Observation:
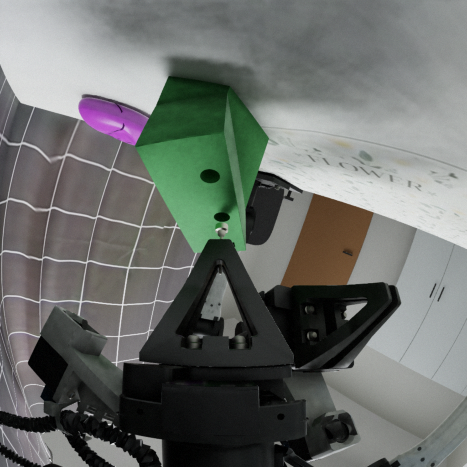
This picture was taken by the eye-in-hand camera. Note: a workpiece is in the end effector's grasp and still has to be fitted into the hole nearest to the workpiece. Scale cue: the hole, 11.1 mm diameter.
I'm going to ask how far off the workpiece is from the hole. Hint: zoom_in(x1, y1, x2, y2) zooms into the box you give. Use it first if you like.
zoom_in(180, 180, 280, 280)
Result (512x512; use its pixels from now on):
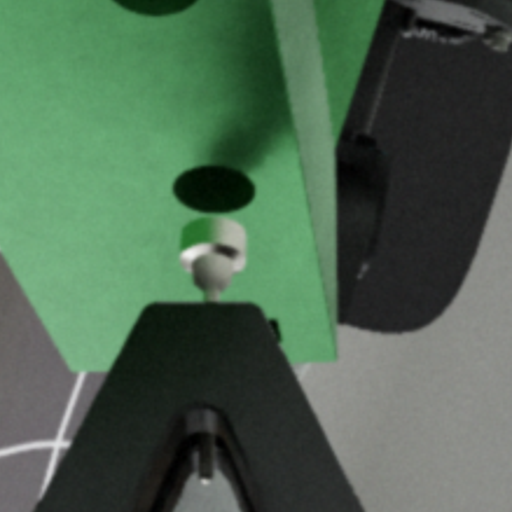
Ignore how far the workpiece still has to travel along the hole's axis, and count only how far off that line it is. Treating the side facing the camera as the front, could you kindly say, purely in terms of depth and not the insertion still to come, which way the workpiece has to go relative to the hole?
Toward the back
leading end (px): (213, 234)
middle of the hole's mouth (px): (214, 190)
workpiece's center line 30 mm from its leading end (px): (206, 450)
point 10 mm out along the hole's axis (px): (210, 253)
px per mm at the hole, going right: 7.5
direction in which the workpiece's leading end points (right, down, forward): [0.00, -0.85, 0.52]
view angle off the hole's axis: 54.7 degrees
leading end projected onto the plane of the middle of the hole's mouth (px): (216, 183)
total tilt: 0.8 degrees
